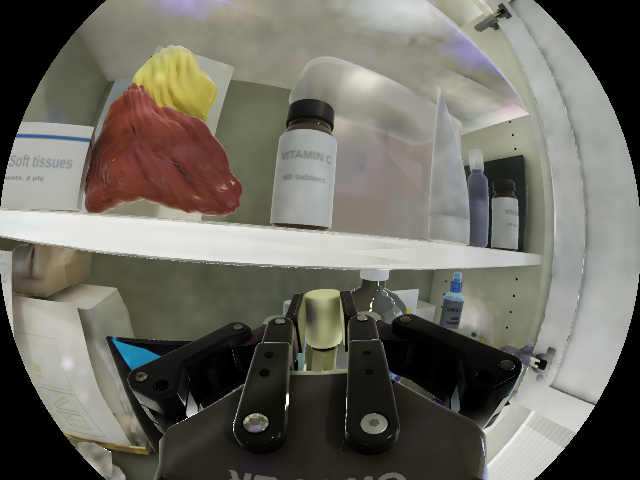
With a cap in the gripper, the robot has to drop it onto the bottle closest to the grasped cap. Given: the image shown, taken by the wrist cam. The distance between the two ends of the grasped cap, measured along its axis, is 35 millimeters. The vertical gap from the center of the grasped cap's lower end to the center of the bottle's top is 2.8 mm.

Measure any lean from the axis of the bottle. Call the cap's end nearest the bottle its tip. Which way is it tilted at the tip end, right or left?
right
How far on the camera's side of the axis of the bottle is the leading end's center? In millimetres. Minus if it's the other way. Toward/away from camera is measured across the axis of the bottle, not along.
-2.0
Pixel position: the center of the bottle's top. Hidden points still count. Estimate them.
(323, 345)
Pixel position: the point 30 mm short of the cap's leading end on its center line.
(322, 300)
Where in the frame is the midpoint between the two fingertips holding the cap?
(323, 306)
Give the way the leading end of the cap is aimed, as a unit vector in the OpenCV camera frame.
[0.04, 1.00, 0.04]
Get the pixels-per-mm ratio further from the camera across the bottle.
0.7
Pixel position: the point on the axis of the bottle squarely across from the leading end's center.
(323, 341)
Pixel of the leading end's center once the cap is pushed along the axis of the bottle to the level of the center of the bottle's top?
(323, 344)
